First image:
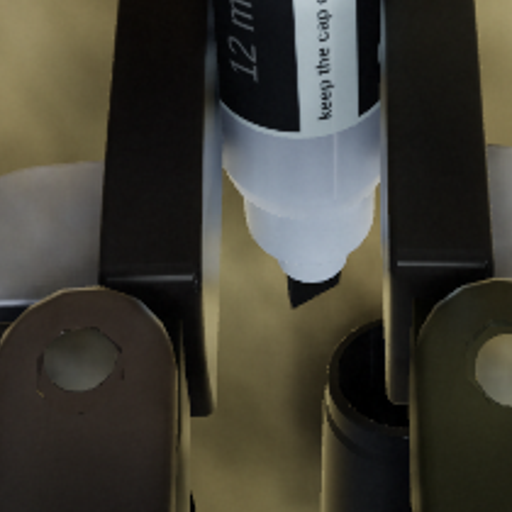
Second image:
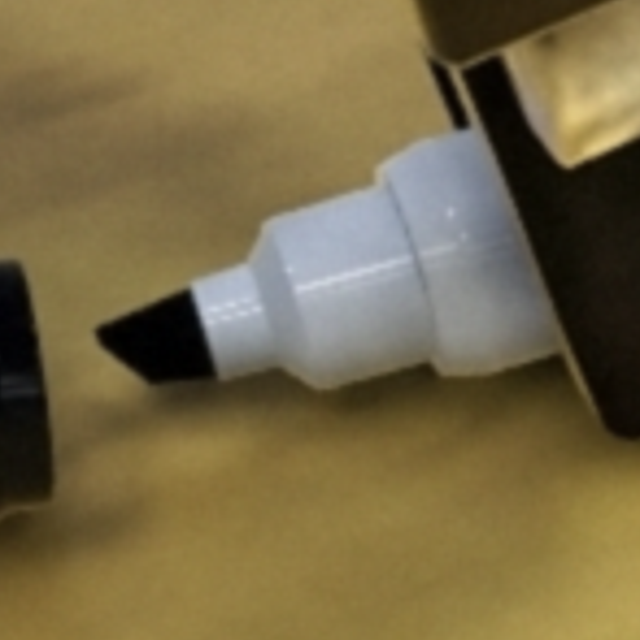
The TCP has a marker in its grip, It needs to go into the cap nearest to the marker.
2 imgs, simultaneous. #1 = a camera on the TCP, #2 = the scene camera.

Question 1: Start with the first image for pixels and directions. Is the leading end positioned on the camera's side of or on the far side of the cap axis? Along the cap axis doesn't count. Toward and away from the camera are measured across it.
Far side
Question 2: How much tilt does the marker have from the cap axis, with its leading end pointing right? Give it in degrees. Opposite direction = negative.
-1
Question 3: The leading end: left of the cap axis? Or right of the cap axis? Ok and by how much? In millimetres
Left, 9.3 mm
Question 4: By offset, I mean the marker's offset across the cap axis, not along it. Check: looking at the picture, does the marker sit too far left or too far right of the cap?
Too far left
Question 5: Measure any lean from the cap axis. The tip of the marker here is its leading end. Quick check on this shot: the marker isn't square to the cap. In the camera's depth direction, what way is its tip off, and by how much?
Away from the camera, 11°
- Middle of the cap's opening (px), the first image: (405, 372)
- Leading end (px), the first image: (305, 299)
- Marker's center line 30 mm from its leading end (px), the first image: (293, 82)
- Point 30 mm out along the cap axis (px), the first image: (395, 110)
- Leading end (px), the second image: (100, 352)
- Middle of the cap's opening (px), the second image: (37, 380)
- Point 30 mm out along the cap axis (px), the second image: (514, 312)
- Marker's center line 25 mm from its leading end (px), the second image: (465, 244)
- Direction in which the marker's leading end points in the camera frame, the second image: [-0.93, 0.29, -0.24]
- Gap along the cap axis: 4.7 mm
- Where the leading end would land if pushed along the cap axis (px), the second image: (25, 362)
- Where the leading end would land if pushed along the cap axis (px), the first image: (307, 337)
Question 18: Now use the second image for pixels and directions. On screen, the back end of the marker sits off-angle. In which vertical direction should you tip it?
Down
